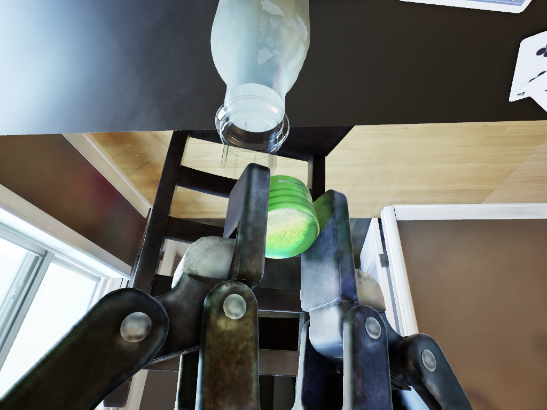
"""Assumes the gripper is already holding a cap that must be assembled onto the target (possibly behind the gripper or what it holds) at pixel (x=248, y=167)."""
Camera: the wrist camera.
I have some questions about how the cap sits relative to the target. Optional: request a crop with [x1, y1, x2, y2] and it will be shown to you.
[200, 120, 370, 290]
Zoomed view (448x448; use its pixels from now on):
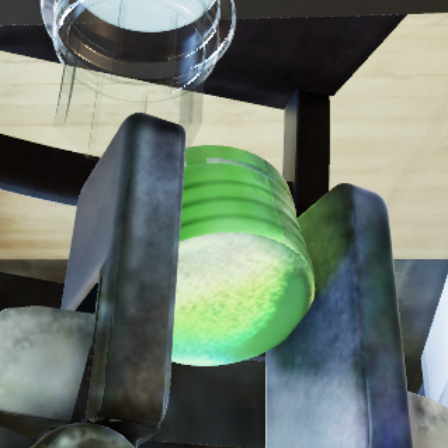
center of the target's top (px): (127, 126)
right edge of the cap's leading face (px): (290, 215)
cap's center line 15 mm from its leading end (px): (216, 293)
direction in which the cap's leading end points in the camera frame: [-0.11, -0.67, 0.74]
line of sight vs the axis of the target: 52°
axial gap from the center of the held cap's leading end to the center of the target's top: 8 mm
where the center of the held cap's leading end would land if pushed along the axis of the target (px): (204, 171)
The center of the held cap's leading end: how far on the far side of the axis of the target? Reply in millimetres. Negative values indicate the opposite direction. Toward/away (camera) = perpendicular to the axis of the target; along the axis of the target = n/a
9
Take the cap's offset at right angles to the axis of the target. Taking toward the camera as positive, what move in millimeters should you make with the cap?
9 mm
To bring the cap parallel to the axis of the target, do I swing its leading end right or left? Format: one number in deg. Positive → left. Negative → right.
-7
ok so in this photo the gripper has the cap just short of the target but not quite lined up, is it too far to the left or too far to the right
too far to the right
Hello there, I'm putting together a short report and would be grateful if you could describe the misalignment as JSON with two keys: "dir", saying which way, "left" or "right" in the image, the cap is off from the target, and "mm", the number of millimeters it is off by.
{"dir": "right", "mm": 11}
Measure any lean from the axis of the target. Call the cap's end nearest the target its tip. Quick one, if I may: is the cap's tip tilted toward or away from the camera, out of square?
Away
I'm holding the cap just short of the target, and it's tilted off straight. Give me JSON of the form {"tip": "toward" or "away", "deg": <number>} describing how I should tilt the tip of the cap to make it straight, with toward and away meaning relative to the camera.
{"tip": "toward", "deg": 18}
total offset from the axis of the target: 15 mm
